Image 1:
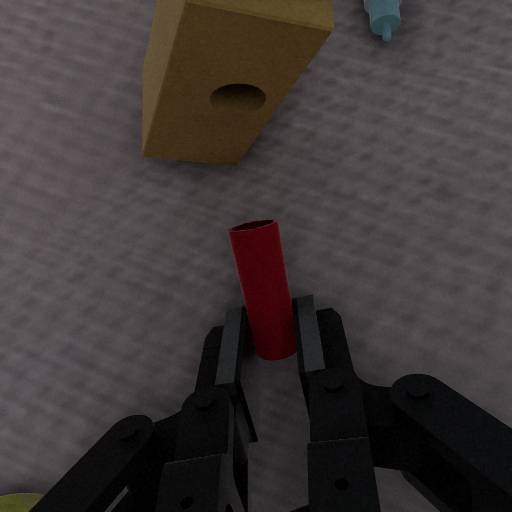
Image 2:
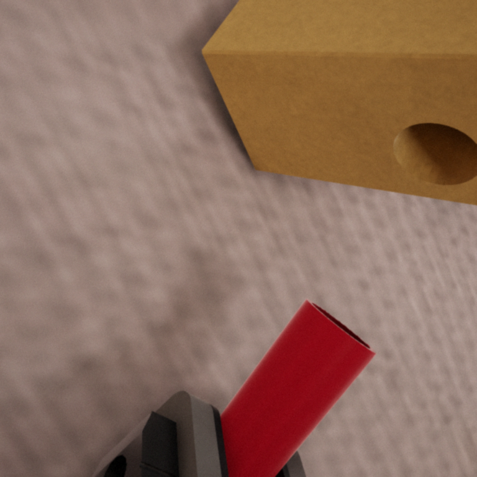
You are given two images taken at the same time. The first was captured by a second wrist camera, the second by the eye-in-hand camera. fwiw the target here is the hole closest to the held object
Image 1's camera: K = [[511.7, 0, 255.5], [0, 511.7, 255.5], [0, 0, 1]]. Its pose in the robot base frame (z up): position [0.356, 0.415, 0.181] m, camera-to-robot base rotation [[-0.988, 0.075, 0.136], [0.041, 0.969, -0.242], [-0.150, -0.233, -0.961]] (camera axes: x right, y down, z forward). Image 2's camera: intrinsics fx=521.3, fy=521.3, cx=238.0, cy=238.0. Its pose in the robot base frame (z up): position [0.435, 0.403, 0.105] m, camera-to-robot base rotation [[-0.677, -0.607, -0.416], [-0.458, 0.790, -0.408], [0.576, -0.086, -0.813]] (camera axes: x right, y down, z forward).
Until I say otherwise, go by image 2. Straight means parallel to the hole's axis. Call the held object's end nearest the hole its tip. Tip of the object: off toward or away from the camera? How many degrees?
Toward, 24°

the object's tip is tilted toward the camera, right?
yes

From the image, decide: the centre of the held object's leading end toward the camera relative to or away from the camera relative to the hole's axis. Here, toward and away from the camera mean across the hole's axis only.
away

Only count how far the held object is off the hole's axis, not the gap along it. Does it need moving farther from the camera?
No.

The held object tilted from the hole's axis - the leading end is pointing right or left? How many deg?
right, 14°

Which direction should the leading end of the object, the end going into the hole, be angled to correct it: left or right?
left
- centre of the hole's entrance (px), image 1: (238, 99)
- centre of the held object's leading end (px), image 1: (252, 225)
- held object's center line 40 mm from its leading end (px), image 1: (278, 351)
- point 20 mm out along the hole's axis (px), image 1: (240, 161)
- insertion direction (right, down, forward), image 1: [-0.04, -0.97, 0.24]
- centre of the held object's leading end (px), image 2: (340, 325)
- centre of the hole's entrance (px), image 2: (436, 155)
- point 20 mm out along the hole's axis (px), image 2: (401, 238)
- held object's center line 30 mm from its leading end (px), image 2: (236, 458)
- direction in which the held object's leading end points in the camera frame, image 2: [0.60, -0.80, -0.05]
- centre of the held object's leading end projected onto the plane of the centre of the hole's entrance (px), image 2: (409, 169)
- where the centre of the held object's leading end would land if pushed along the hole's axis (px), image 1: (247, 111)

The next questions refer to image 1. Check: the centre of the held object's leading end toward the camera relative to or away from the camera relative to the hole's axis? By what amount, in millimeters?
away, 6.8 mm

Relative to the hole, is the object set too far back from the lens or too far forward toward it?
Too far back from the lens, 6.8 mm.

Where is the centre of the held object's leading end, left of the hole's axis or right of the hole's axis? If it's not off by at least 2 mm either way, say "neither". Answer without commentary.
right

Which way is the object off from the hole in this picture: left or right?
right
